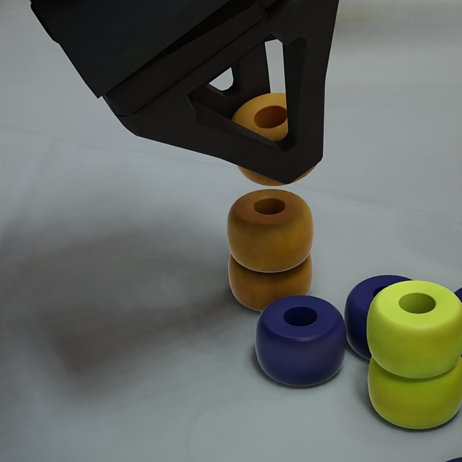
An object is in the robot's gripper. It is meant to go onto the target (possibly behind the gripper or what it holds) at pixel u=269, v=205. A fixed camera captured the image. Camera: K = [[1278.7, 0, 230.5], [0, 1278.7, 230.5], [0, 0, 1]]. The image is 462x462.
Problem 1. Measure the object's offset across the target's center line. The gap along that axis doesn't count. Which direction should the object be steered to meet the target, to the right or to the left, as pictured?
It should be steered to the left.
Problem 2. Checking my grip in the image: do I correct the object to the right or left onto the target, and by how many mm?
Left, 4.1 mm
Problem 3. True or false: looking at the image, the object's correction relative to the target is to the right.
False
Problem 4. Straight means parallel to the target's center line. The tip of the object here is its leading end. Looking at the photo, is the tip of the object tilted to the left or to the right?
To the right.
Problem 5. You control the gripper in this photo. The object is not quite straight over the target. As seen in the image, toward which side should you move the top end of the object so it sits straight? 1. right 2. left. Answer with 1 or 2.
1
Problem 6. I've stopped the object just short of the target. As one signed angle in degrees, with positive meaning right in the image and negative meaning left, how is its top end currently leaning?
-8.7°
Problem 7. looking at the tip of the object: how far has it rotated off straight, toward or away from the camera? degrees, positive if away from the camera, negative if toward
+13.0°
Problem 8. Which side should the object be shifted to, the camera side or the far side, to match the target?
The far side, 3.8 mm.
